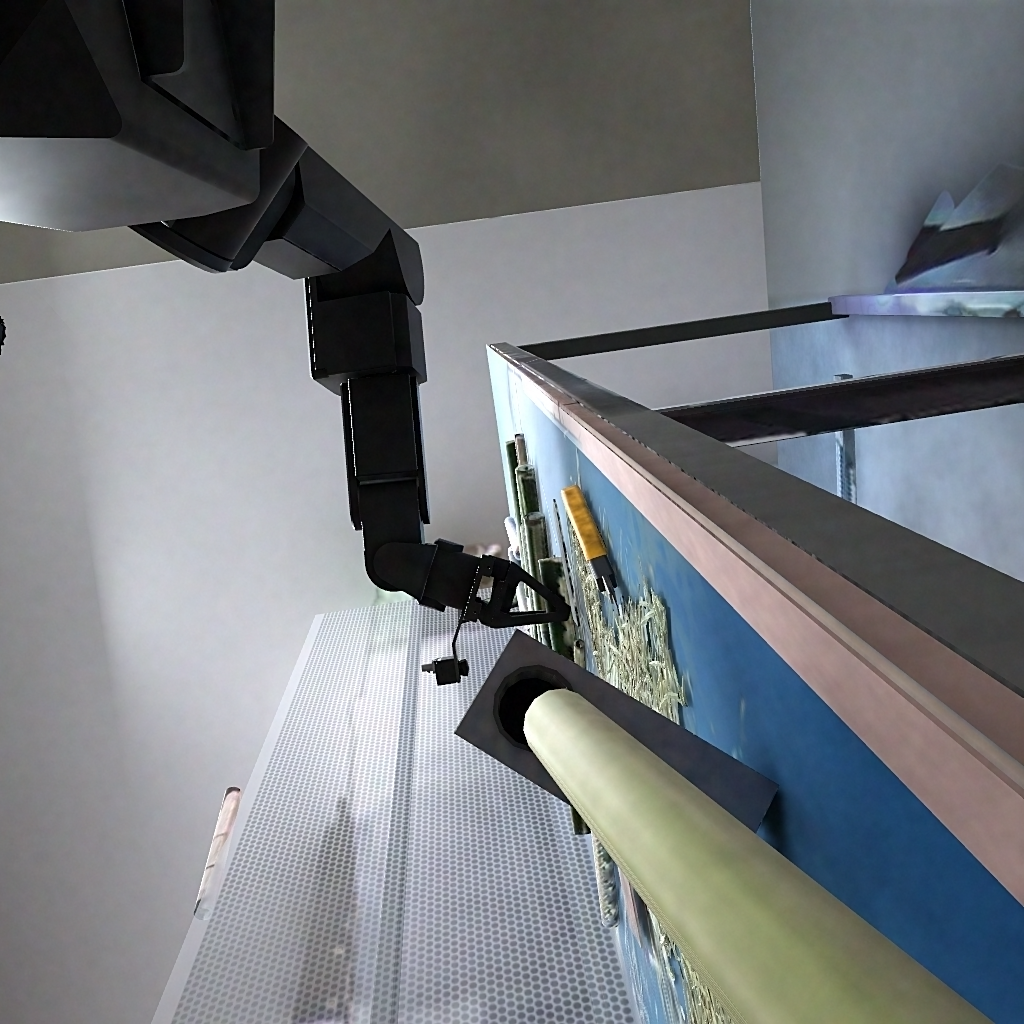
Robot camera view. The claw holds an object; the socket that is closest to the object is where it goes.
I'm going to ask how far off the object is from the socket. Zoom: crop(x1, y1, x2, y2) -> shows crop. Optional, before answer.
crop(440, 600, 660, 820)
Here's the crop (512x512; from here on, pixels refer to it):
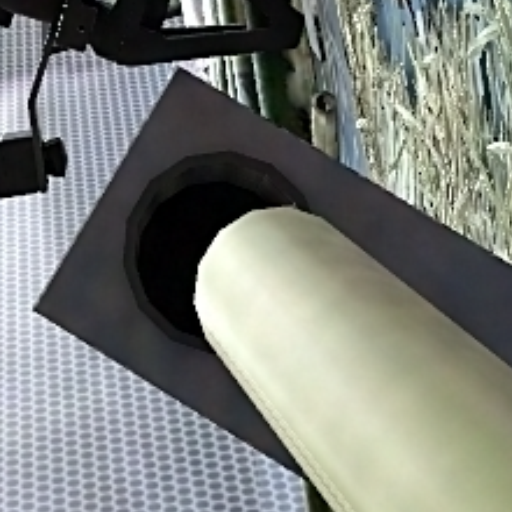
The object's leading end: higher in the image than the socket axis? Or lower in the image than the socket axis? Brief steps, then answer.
Leading end at (277, 290), socket at (221, 251)
Gap along the axis ≈ 29.4 mm
Pushed straight in, it lands at (265, 295)
Its miss has a component of 44.1 px down in the image
Scale that way ≈ 7.23 px/mm
Offset = 44.1 / 7.23 = 6.1 mm
Answer: lower
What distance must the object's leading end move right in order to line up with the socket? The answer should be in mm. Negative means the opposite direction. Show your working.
Leading end at (277, 290), socket at (221, 251)
Gap along the axis ≈ 29.4 mm
Pushed straight in, it lands at (265, 295)
Its miss has a component of 42.8 px right
Scale that way ≈ 7.03 px/mm
Offset = 42.8 / 7.03 = 6.1 mm
Answer: -6.1
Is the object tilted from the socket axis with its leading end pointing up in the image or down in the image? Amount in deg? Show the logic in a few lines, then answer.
Leading end at (277, 290)
50 mm back along its center line: (387, 404)
If it were straight, that would be at (305, 280)
The difference has a component of 124.2 px down in the image
At about 10.13 px/mm, that's 124.2 / 10.13 = 12.3 mm
Its back end leans asin(12.3 / 50) = 14° that way, so its leading end points up in the image
Answer: up, 14°
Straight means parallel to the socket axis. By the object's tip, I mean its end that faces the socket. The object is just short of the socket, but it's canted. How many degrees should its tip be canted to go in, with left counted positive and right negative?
-10°
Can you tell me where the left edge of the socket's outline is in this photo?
(133, 251)
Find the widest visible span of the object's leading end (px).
170 px
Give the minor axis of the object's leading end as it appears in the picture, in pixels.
160 px
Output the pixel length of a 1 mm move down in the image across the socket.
7.2
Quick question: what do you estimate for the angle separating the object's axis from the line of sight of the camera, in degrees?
18°
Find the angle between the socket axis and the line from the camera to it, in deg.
3°
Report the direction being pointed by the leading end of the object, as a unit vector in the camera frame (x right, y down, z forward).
[-0.17, 0.02, 0.99]
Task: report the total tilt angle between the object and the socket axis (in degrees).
17°
